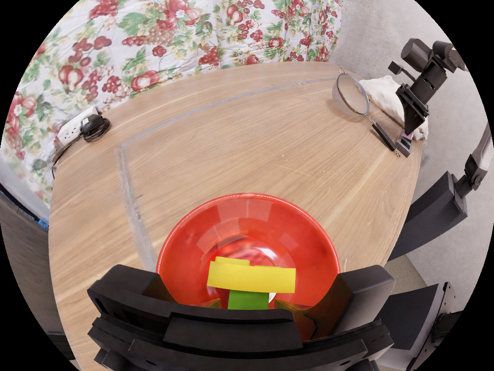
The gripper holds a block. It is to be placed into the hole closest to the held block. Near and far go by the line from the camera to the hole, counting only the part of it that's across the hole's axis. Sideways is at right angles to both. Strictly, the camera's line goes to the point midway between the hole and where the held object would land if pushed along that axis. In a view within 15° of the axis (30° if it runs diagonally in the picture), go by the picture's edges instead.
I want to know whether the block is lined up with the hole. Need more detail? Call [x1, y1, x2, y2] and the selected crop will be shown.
[350, 70, 450, 170]
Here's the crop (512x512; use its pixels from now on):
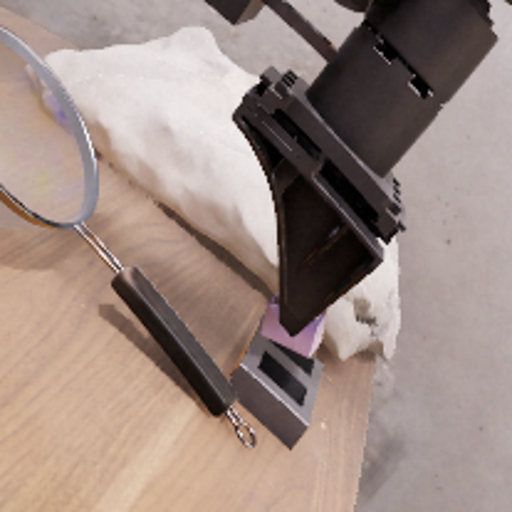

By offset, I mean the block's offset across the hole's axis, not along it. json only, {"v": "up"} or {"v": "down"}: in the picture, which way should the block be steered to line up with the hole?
{"v": "down"}

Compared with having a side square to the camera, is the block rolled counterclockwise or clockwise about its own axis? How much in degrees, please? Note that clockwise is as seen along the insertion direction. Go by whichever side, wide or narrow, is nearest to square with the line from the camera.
Clockwise, 9°

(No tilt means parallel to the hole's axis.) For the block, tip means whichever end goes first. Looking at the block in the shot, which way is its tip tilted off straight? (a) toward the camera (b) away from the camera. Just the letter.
b

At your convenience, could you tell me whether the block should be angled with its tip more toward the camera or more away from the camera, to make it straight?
Toward

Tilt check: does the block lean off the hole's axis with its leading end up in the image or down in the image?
Down

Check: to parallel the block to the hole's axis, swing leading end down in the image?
No

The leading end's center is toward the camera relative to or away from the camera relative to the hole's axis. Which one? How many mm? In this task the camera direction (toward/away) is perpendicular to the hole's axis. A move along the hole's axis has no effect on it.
Unclear from this view: somewhere between 4 mm away and 23 mm away. A closer look or another angle would help.

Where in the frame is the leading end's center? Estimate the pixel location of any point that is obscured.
(291, 338)

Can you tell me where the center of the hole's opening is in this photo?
(283, 378)

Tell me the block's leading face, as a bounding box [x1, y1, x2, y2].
[260, 319, 320, 358]

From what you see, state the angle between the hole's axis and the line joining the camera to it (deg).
71°

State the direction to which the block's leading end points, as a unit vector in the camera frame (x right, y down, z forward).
[0.22, 0.73, 0.65]

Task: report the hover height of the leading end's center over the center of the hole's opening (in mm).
20 mm

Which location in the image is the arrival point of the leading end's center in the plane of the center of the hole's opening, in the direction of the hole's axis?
(273, 363)
